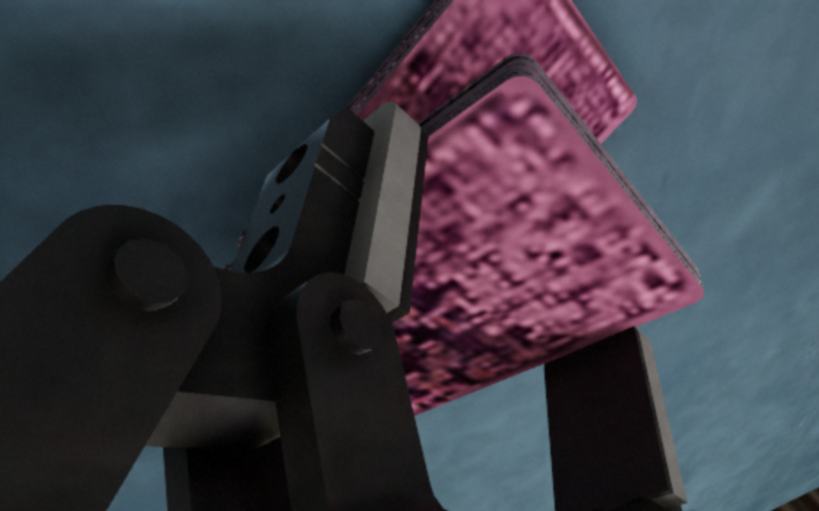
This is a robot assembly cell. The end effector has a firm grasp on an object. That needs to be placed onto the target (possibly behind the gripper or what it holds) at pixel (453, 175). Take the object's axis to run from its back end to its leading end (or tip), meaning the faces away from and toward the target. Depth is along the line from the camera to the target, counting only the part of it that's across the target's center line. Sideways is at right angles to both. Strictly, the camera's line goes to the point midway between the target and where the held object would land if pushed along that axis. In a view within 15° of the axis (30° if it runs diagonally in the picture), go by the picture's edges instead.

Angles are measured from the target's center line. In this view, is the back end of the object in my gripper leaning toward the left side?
Yes
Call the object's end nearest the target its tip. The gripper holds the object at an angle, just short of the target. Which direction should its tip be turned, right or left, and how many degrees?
Left, 27 degrees
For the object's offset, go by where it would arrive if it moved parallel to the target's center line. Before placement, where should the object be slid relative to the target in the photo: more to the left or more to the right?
It should be slid more to the right.
